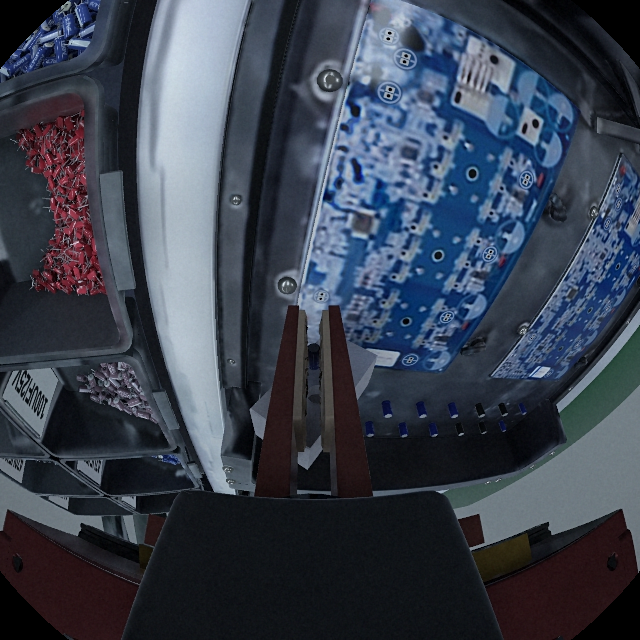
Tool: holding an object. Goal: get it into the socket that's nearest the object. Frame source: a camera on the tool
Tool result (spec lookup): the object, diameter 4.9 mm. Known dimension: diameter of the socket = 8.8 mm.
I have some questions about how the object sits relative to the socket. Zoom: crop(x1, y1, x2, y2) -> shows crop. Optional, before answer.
crop(270, 340, 370, 440)
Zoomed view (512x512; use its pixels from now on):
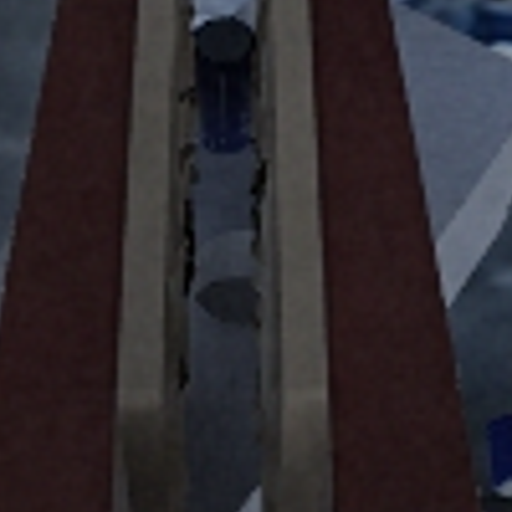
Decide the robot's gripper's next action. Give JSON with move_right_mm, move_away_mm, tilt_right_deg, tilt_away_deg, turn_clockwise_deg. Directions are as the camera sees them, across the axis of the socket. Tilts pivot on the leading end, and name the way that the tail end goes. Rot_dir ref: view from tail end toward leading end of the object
{"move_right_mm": 2.7, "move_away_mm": -6.0, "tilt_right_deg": 4, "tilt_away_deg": 5, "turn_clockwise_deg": 0}
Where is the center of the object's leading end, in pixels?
(225, 132)
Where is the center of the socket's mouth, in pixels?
(245, 277)
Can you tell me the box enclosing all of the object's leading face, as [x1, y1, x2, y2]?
[192, 105, 259, 159]
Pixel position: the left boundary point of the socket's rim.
(187, 270)
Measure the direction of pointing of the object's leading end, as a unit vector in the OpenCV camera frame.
[0.00, 0.70, 0.71]
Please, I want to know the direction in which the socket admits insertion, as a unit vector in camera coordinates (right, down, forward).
[-0.08, 0.76, 0.65]
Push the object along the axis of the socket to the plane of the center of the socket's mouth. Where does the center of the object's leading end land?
(217, 211)
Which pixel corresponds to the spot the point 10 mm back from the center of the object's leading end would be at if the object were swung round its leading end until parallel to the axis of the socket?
(234, 39)
